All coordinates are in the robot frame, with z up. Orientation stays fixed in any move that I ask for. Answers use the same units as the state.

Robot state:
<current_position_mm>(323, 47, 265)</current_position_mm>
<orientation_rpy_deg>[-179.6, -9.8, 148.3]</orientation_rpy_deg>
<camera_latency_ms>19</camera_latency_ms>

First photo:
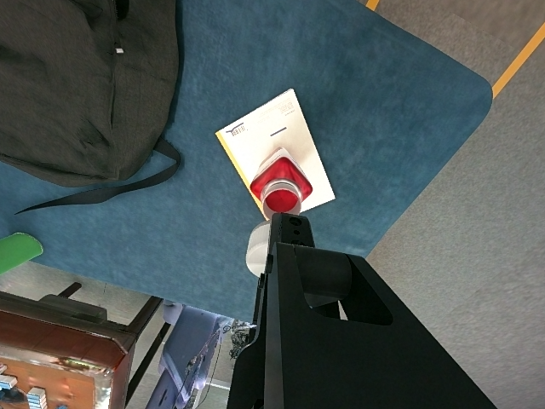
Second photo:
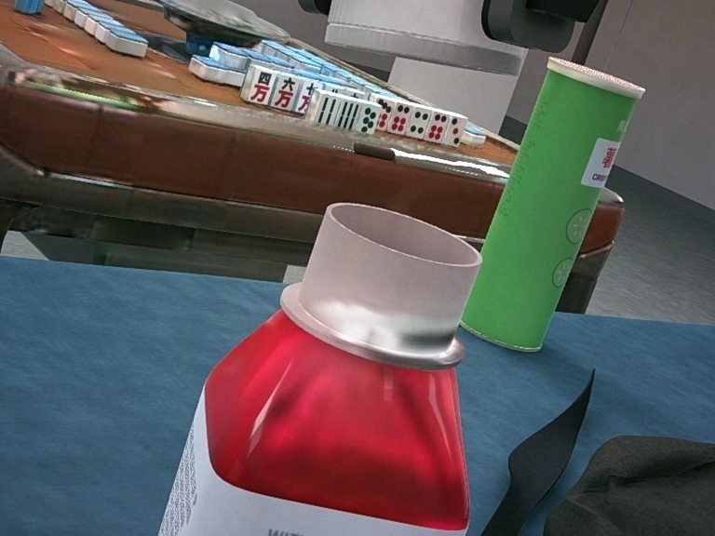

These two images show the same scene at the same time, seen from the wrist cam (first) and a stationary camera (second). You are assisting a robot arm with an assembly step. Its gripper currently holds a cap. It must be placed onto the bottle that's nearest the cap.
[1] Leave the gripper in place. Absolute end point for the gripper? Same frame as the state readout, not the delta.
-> (323, 47, 265)
